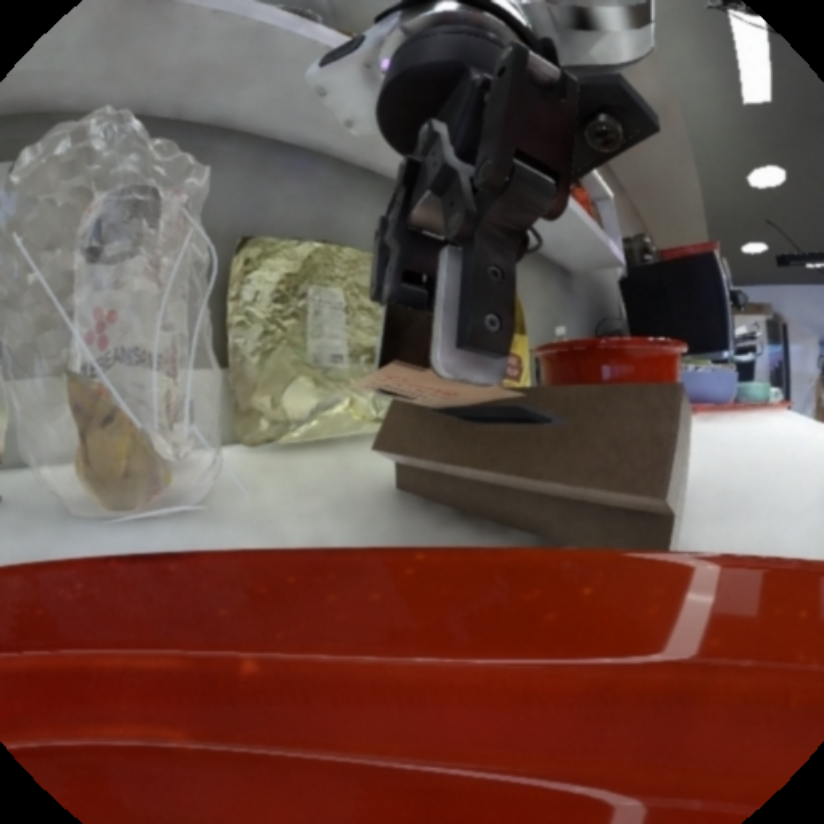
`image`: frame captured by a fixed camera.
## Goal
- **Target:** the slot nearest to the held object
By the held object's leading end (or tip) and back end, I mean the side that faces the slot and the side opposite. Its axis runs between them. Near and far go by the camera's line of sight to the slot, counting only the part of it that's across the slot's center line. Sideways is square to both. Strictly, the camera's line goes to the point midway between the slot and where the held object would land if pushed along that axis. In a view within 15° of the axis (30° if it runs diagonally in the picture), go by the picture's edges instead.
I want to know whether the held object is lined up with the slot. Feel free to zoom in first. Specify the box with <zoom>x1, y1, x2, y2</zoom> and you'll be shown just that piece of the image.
<zoom>290, 220, 610, 540</zoom>
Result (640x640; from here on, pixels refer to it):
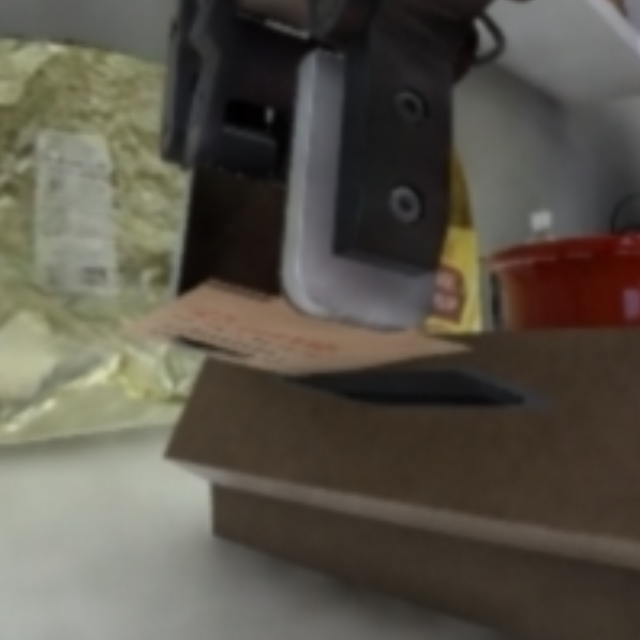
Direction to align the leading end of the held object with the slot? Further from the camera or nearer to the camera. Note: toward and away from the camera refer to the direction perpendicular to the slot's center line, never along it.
Further
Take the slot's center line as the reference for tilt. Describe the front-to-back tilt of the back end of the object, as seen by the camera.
Leaning away from the camera
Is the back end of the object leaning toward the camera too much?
No
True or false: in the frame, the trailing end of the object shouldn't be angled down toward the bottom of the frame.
True
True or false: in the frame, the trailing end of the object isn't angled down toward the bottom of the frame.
False
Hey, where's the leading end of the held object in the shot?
[367, 365]
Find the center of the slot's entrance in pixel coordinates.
[383, 387]
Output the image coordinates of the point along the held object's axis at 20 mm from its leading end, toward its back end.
[271, 342]
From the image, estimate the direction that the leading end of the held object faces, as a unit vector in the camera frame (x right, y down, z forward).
[0.92, 0.20, 0.34]
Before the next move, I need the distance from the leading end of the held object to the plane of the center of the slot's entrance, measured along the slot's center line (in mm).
12
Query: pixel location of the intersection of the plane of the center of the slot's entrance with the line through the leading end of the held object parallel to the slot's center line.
[405, 394]
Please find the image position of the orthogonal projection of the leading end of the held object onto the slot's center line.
[344, 359]
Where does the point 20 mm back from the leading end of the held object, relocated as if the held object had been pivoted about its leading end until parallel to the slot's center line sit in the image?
[295, 312]
